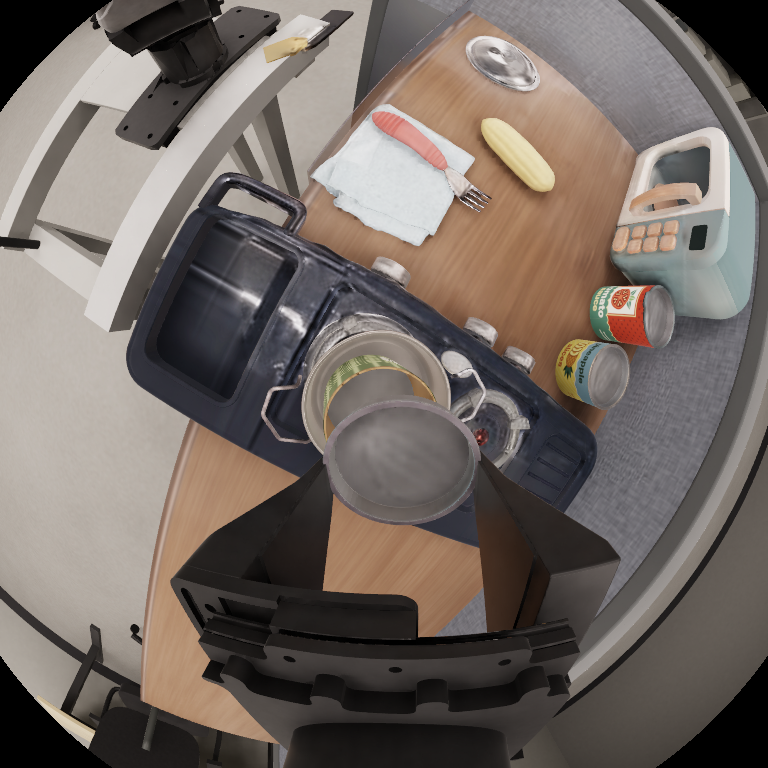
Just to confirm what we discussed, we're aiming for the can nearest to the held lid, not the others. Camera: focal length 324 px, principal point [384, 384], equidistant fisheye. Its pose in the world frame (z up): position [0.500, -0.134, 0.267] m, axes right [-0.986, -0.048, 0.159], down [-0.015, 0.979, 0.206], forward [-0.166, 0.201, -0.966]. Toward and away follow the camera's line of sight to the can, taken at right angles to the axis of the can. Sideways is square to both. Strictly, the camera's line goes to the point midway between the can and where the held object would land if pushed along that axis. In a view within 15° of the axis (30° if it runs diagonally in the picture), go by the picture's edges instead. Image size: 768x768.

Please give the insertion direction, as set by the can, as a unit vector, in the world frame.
[0.00, 0.00, -1.00]
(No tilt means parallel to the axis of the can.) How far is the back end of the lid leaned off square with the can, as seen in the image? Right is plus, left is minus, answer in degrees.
-16°
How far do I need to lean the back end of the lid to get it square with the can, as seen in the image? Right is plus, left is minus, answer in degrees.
16°
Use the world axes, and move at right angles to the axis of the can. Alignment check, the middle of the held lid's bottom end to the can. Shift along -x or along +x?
+x
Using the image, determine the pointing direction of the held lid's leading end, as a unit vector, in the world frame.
[-0.21, -0.20, -0.96]
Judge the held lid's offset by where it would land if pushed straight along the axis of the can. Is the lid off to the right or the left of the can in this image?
The right
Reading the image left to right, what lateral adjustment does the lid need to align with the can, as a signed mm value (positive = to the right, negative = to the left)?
-1.4 mm
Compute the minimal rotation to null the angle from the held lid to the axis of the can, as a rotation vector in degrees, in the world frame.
[12, -12, 0]
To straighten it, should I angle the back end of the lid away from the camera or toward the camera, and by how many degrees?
Toward the camera, 5 degrees
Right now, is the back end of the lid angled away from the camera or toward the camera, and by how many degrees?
Away from the camera, 5 degrees
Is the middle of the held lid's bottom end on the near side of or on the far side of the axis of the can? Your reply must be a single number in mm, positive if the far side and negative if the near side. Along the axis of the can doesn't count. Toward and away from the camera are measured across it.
2.2
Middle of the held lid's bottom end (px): [401, 456]
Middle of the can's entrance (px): [382, 424]
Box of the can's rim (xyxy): [326, 369, 436, 474]
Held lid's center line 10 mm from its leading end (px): [401, 471]
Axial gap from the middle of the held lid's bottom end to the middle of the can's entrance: 38.0 mm
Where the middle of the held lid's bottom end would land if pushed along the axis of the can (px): [386, 427]
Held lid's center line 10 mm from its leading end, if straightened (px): [407, 466]
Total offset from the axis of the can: 2.6 mm
